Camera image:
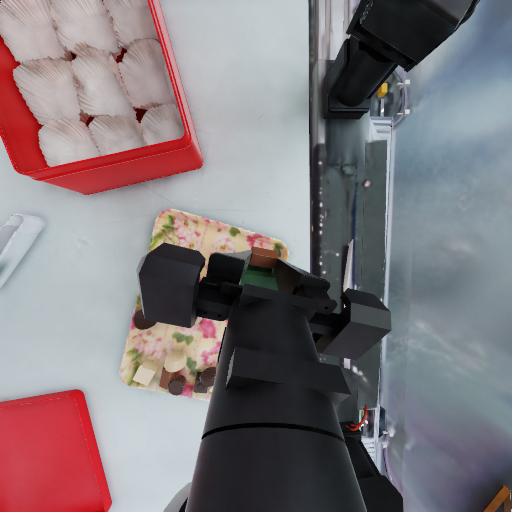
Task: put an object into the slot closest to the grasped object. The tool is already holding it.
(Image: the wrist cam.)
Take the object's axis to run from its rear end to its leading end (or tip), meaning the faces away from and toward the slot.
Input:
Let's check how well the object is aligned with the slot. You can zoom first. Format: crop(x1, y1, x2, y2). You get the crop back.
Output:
crop(230, 220, 330, 320)
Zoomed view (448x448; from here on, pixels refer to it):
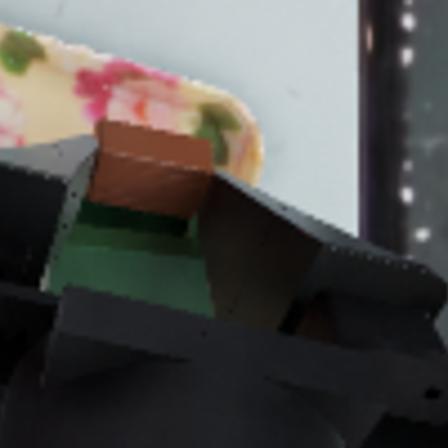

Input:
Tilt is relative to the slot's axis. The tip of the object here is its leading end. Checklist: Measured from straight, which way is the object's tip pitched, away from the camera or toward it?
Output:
The tip is pitched 9° away from the camera.

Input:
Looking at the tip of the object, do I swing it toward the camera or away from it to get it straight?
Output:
Toward

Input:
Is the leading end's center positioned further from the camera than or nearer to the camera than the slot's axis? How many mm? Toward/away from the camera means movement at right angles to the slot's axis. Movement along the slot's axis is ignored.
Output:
Unclear from this view: somewhere between 4.0 mm nearer and 8.0 mm further. A closer look or another angle would help.

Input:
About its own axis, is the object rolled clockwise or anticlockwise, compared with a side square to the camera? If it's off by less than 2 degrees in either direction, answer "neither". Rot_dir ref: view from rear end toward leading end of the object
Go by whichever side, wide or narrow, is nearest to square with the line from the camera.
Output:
anticlockwise

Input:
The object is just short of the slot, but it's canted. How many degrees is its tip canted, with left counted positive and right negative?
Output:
+8°

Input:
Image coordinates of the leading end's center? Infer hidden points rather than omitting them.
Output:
(137, 198)

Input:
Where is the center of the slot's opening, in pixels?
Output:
(134, 216)

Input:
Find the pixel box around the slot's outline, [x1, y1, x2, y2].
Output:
[75, 197, 192, 236]

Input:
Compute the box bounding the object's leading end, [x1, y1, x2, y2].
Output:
[80, 173, 190, 222]

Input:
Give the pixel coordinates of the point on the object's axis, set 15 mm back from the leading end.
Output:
(152, 159)

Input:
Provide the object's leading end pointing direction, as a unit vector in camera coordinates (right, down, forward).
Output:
[-0.26, 0.77, 0.58]

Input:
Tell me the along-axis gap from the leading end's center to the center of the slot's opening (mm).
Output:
6.9 mm

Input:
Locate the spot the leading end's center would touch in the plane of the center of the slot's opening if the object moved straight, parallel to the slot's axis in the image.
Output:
(134, 217)

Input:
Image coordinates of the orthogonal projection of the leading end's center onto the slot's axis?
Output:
(137, 197)

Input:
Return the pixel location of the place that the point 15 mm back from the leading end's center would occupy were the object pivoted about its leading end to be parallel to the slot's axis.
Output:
(145, 153)
